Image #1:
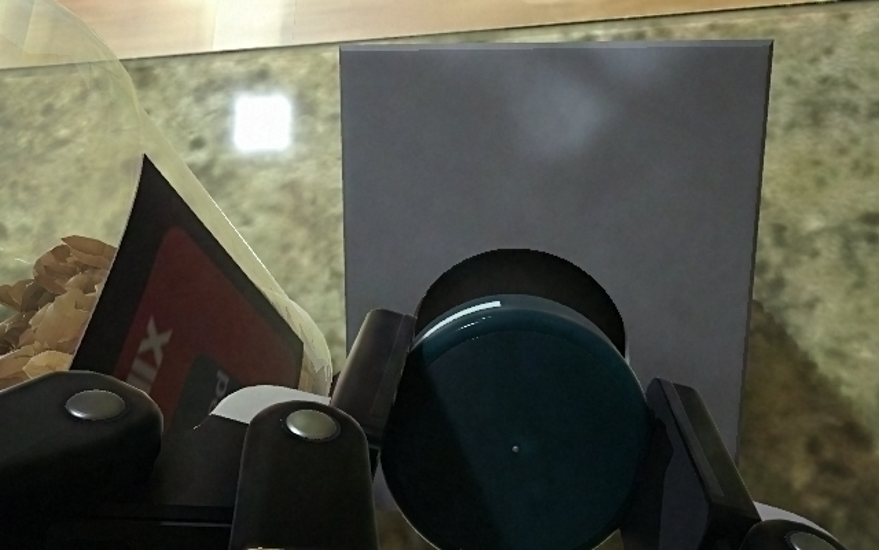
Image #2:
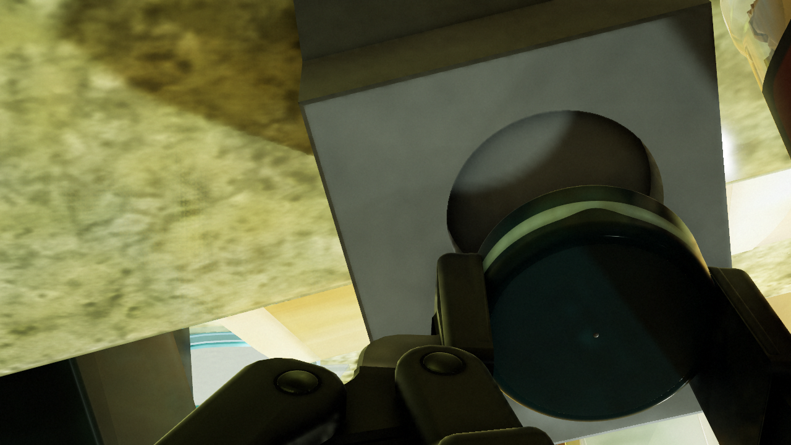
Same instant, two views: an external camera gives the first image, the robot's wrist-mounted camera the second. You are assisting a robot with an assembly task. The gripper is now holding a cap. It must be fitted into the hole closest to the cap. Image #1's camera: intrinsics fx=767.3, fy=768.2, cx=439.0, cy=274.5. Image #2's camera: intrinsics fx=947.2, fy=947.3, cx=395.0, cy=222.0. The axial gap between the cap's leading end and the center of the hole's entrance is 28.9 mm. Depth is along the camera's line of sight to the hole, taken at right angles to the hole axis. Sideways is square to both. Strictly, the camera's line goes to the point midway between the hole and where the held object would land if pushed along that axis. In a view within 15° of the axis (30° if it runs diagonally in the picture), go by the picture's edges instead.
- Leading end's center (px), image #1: (510,415)
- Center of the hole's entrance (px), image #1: (515,358)
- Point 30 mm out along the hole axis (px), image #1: (506,414)
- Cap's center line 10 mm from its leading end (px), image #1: (513,437)
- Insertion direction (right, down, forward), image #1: [0.15, -0.20, 0.97]
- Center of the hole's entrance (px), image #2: (555,213)
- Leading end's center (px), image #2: (584,284)
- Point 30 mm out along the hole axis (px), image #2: (590,289)
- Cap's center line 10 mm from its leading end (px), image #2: (592,318)
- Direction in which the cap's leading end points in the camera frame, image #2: [0.05, -0.51, 0.86]
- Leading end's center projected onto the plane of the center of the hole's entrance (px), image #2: (552,211)
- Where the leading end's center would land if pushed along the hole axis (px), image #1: (518,361)
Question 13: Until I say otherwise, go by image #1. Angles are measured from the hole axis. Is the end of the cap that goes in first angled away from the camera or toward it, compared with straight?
away
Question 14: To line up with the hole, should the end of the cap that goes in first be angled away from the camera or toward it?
toward
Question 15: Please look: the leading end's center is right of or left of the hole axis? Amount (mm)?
Right, 0.7 mm
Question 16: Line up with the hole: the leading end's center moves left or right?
Left
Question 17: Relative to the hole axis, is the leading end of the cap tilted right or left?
Left
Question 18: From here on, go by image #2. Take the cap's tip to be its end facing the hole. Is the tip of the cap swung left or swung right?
It's swung right.
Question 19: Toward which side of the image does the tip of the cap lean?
Right
